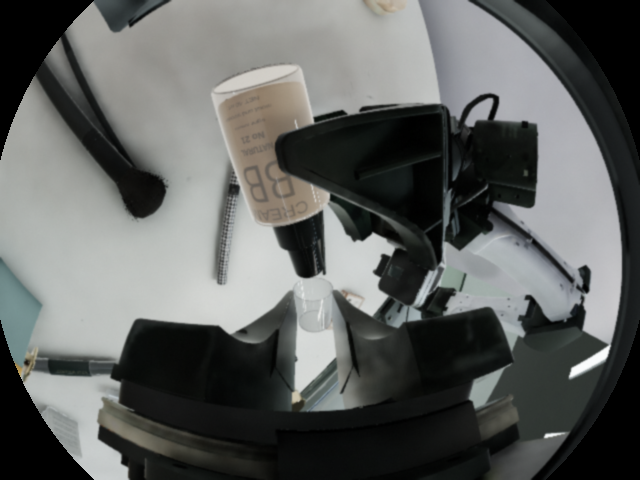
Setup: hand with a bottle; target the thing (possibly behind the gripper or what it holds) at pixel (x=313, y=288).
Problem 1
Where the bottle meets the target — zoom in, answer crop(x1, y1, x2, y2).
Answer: crop(240, 120, 440, 320)
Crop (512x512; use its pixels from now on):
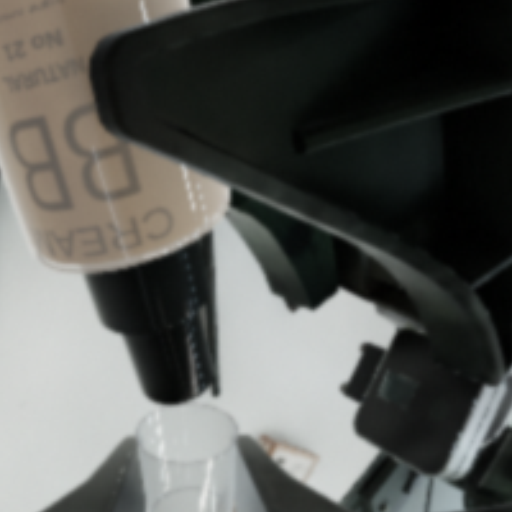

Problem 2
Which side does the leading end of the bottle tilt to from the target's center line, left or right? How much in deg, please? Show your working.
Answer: Leading end at (178, 381)
50 mm back along its center line: (112, 159)
If it were straight, that would be at (167, 143)
The difference has a component of 54.4 px left
At about 5.65 px/mm, that's 54.4 / 5.65 = 9.6 mm
Its back end leans asin(9.6 / 50) = 11° that way, so its leading end points right
Final answer: 11° right

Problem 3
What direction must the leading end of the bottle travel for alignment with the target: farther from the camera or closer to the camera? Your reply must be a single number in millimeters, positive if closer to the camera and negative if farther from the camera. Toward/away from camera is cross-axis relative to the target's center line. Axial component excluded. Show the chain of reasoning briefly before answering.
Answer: Leading end at (178, 381), target at (186, 430)
Gap along the axis ≈ 11.0 mm
Pushed straight in, it lands at (180, 423)
Its miss has a component of 7.5 px farther from the camera
Scale that way ≈ 2.64 px/mm
Offset = 7.5 / 2.64 = 2.8 mm
Final answer: 2.8

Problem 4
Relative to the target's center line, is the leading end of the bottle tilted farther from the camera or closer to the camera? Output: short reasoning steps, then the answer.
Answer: If it were straight, the bottle would be seen about 59° from end-on
It's seen about 52° from end-on
Its back end leans 59 - 52 = 7° closer to the camera, so its leading end points farther from the camera
Final answer: farther
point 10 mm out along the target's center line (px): (185, 392)
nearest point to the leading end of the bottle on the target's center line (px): (184, 388)
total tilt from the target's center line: 14°
